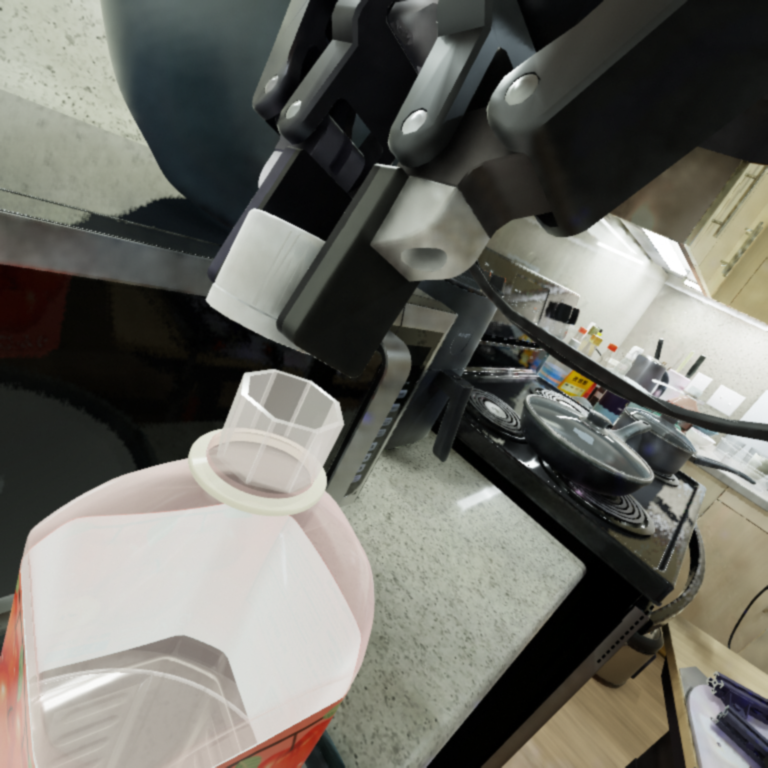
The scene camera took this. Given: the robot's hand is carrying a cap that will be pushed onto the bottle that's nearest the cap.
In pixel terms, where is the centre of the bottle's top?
[294, 398]
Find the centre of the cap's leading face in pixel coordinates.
[273, 332]
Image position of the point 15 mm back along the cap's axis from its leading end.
[301, 273]
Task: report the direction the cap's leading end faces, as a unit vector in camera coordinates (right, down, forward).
[-0.46, 0.88, 0.16]
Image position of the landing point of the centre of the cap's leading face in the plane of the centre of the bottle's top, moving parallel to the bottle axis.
[259, 367]
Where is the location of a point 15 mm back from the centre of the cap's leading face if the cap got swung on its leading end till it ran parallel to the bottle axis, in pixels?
[297, 273]
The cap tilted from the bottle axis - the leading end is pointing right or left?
left
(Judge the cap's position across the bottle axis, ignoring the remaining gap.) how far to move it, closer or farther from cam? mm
closer, 8.3 mm
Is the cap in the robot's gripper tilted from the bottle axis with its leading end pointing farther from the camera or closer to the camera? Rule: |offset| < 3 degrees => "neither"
closer
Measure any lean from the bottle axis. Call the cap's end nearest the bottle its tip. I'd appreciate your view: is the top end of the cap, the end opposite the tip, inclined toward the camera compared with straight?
No
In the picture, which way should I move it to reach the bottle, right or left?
right
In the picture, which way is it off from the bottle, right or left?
left
